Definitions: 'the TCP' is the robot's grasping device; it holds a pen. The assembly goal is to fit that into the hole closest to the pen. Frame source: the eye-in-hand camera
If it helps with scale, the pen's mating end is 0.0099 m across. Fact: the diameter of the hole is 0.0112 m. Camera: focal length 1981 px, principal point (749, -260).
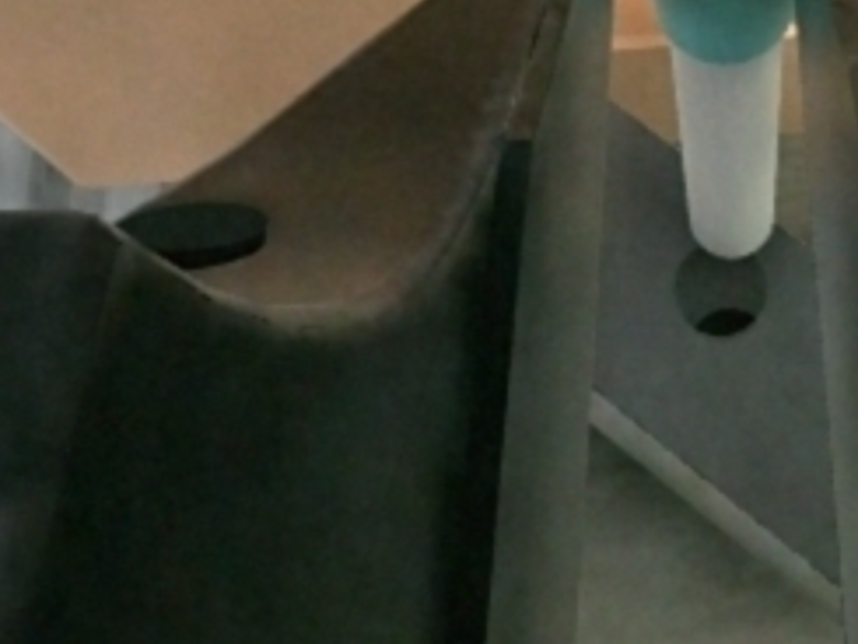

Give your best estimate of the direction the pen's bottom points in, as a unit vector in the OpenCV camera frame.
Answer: [0.00, 0.44, 0.90]
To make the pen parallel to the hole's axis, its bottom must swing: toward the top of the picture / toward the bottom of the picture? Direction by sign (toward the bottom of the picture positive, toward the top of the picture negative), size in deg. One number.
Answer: 2
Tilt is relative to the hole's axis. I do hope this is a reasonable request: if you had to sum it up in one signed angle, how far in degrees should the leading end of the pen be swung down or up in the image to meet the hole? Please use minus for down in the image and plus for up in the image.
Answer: -2°
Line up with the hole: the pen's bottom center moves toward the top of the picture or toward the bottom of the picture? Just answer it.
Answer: down
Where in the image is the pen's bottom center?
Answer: (731, 217)
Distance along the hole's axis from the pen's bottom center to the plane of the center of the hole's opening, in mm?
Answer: Can't tell exactly when looking along the axis: roughly 0 to 20 mm. A side view would settle it.
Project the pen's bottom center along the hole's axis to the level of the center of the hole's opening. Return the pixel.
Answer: (732, 222)
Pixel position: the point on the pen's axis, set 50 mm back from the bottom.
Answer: (728, 101)
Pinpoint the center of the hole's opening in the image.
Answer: (720, 288)
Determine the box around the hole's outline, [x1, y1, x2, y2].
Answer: [673, 240, 767, 336]
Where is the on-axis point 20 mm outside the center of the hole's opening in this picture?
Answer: (715, 247)
